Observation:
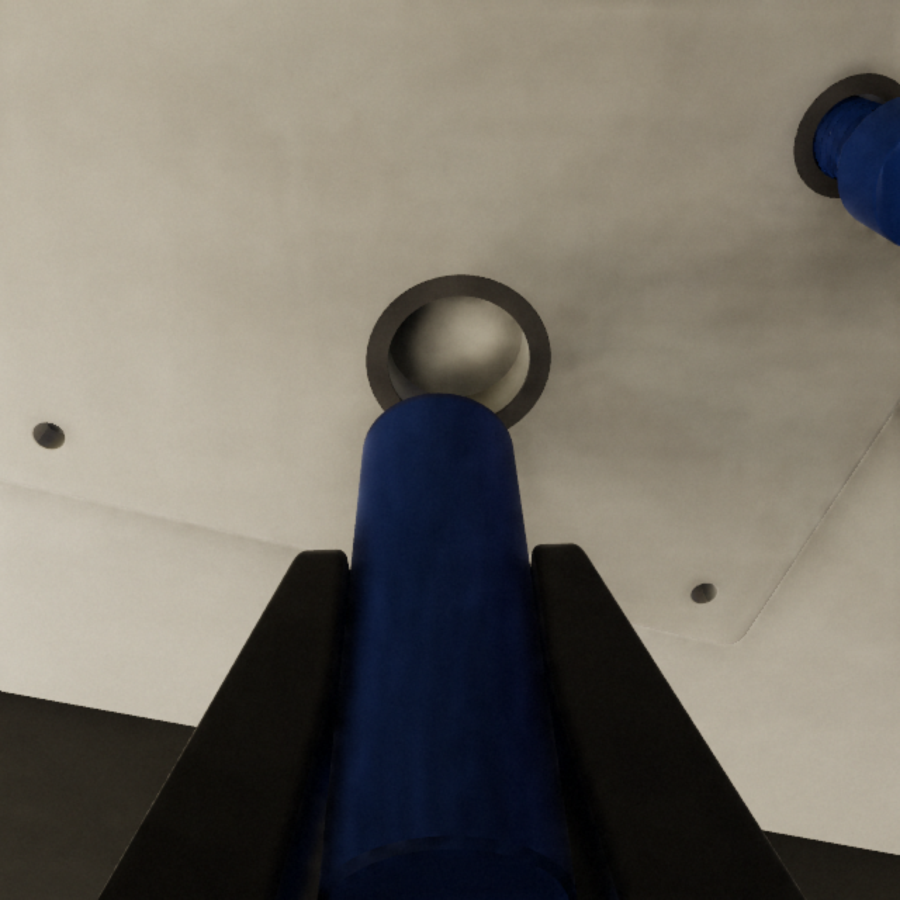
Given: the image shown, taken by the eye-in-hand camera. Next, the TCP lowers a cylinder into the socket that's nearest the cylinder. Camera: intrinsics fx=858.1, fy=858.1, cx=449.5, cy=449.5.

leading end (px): [438, 454]
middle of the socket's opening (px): [458, 363]
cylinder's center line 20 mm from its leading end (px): [440, 585]
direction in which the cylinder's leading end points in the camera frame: [-0.02, -0.59, 0.81]
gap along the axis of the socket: 13.4 mm
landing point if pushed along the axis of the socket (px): [434, 397]
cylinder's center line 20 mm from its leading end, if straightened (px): [445, 570]
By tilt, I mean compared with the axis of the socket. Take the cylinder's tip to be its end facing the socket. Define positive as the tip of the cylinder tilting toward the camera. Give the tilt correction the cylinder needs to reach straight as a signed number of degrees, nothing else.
-5
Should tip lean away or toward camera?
away
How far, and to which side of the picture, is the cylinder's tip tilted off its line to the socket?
2° to the right
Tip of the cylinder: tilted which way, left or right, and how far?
2° to the right
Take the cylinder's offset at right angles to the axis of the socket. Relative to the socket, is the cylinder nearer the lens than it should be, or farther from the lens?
Farther
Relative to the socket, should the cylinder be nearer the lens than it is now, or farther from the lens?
Nearer
